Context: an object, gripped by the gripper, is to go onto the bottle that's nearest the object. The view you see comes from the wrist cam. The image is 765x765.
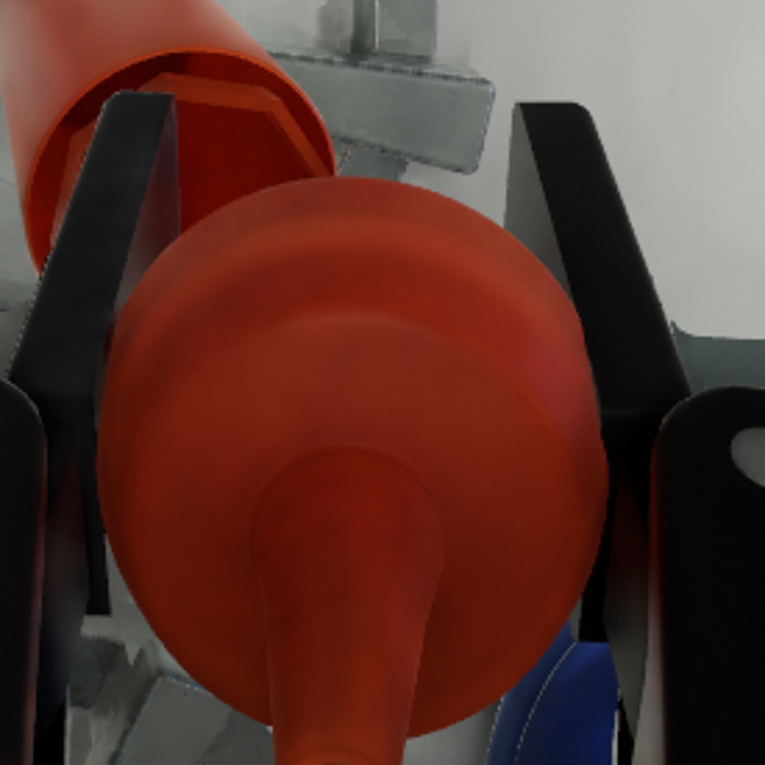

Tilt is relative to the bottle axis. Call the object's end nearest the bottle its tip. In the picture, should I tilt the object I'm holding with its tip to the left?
Yes
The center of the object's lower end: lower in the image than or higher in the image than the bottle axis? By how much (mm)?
0.2 mm lower
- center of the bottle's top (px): (201, 224)
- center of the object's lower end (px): (348, 419)
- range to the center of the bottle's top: 12.9 cm
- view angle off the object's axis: 27.5°
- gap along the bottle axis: 40.4 mm
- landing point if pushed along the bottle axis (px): (206, 225)
